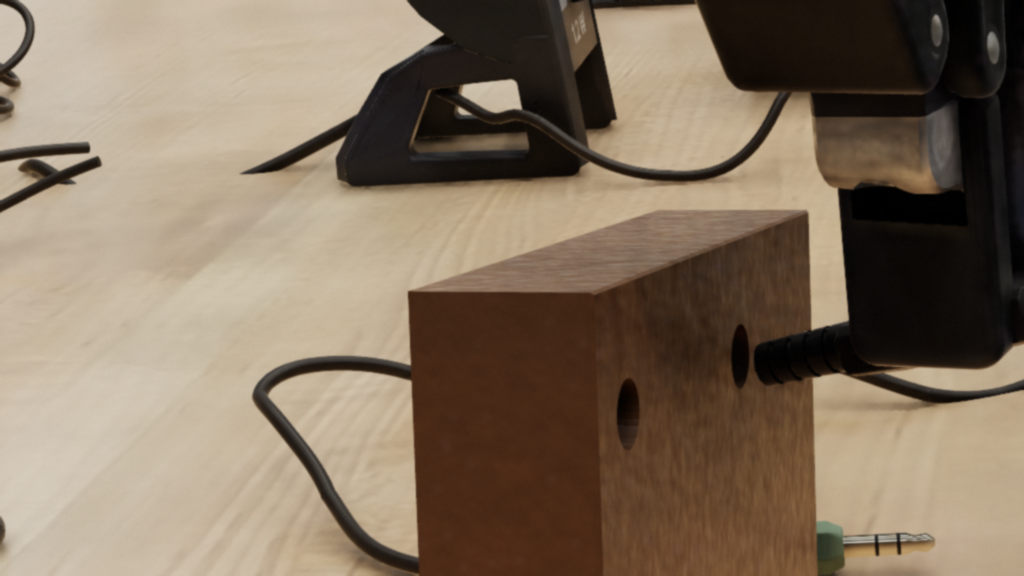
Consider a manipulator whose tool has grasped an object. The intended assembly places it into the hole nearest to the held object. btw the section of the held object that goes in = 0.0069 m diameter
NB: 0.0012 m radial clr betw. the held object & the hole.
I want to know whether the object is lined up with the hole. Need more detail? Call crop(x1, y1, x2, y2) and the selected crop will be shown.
crop(690, 250, 870, 430)
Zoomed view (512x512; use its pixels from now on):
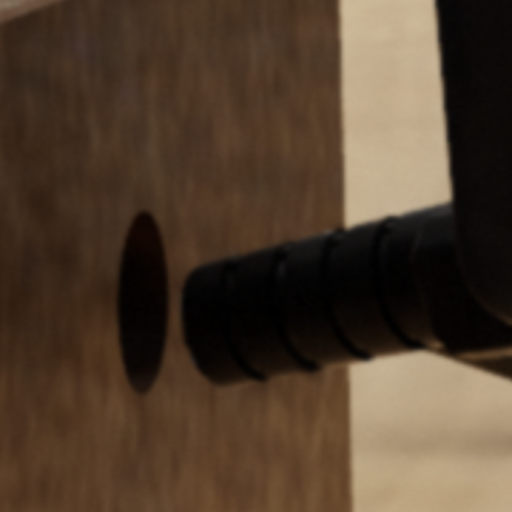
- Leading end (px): (208, 327)
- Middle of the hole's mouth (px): (143, 303)
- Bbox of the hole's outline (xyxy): [117, 211, 168, 394]
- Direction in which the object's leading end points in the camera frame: [-0.81, 0.21, 0.55]
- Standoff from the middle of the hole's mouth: 2.7 mm
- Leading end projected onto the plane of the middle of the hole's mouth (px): (155, 327)
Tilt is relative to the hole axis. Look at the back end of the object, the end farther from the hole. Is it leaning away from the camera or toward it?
Toward it
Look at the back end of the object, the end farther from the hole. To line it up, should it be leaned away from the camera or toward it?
Away
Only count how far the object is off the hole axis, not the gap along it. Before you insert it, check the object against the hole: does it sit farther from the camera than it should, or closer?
Farther
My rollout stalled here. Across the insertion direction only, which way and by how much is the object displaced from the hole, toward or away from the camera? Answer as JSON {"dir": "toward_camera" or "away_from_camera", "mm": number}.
{"dir": "away_from_camera", "mm": 2.3}
